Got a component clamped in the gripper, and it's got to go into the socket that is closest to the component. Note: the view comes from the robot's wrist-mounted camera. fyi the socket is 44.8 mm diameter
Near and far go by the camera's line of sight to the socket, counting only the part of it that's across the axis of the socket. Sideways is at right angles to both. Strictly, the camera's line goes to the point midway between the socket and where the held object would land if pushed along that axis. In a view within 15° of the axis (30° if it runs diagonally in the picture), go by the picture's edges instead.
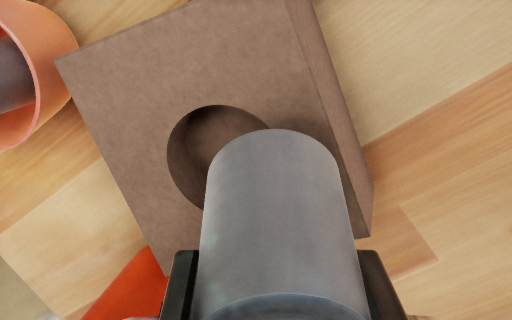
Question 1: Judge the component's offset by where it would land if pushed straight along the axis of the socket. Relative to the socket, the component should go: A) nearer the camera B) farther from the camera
B

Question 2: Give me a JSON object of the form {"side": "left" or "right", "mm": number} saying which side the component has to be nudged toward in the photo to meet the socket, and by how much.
{"side": "left", "mm": 17}

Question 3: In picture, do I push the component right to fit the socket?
No

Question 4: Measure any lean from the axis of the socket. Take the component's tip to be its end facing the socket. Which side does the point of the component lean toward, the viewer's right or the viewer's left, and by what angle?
The viewer's left, 18°

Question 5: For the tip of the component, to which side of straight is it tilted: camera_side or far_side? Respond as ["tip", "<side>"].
["tip", "camera_side"]

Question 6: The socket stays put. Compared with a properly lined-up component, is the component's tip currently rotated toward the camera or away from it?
The tip is rotated 5° toward the camera.

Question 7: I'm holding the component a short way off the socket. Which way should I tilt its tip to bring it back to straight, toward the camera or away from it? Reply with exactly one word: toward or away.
away
